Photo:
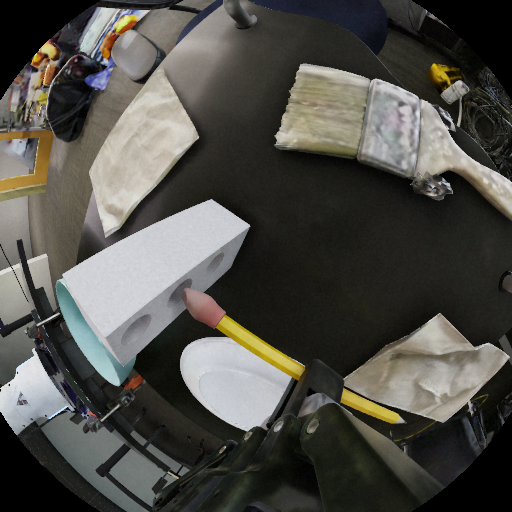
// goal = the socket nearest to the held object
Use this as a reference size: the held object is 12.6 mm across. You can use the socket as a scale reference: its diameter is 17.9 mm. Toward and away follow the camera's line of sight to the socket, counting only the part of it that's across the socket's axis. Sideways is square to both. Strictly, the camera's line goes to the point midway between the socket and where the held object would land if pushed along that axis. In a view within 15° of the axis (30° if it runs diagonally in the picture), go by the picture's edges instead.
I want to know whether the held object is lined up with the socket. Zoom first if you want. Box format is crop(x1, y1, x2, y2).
crop(150, 240, 280, 370)
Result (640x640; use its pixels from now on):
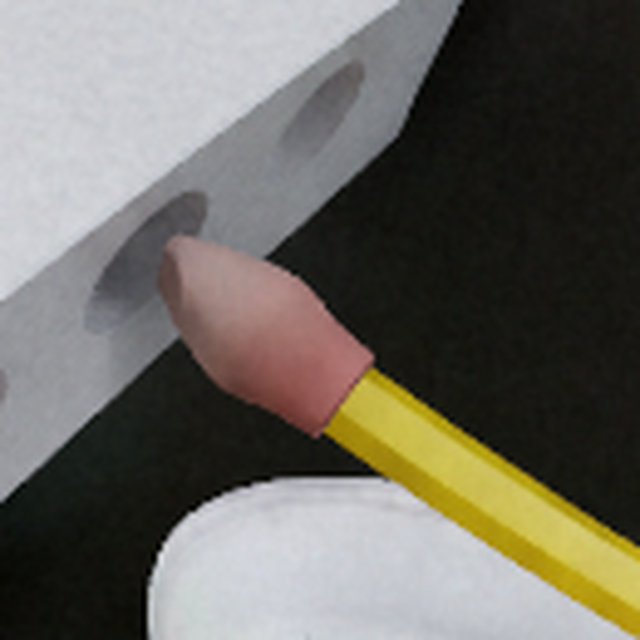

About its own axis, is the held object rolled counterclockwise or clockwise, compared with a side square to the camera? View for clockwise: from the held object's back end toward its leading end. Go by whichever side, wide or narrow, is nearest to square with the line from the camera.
clockwise

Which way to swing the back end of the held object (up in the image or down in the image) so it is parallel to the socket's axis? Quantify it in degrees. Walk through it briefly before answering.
Leading end at x=164, y=257
30 mm back along its center line: x=422, y=452
If it were straight, that would be at x=417, y=460
The difference has a component of 10.0 px up in the image
At about 10.85 px/mm, that's 10.0 / 10.85 = 0.9 mm
Its back end leans asin(0.9 / 30) = 2° that way, so its leading end points down in the image
=> 2° down

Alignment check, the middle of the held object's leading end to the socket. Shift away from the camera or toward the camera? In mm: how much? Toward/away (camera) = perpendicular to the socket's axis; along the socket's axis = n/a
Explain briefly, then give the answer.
Leading end at x=164, y=257, socket at x=147, y=263
Gap along the axis ≈ 1.4 mm
Pushed straight in, it lands at x=153, y=248
Its miss has a component of 5.2 px toward the camera
Scale that way ≈ 3.26 px/mm
Offset = 5.2 / 3.26 = 1.6 mm
=> 1.6 mm away

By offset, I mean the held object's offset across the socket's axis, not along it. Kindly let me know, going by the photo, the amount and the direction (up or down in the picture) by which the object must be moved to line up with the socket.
Down, 1.5 mm

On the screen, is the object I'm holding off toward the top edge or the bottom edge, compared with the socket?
top

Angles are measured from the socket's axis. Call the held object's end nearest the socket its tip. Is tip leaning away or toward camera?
toward

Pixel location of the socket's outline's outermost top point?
x=207, y=193

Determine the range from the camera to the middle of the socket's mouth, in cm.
10.0 cm

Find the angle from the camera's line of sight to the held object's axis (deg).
75

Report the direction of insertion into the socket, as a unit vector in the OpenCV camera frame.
[-0.80, -0.58, 0.13]
